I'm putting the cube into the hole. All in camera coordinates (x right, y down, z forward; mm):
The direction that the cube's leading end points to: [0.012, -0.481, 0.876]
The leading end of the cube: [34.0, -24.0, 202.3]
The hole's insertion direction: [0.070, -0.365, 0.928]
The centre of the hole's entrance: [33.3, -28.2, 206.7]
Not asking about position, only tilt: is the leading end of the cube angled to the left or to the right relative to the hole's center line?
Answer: left

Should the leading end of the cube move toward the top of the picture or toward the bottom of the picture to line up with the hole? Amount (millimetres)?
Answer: up, 2 mm

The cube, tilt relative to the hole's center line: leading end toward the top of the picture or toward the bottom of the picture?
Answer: up

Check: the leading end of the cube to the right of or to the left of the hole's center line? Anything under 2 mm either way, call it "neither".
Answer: neither
